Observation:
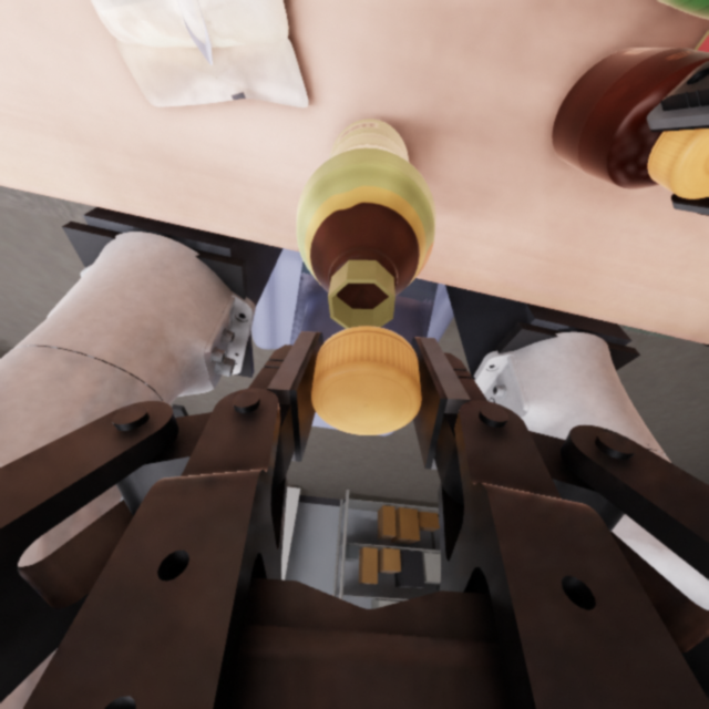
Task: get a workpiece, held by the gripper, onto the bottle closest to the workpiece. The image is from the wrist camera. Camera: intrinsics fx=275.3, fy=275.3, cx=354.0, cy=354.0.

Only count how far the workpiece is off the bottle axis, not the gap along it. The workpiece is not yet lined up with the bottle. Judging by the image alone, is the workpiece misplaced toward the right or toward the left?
Toward the right
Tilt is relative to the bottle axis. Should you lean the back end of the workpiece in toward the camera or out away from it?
away
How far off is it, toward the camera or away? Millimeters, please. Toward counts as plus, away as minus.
-1.8 mm
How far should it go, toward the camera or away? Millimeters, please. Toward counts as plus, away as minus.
+1.8 mm
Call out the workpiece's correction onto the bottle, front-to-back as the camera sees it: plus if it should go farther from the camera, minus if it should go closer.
-1.8 mm
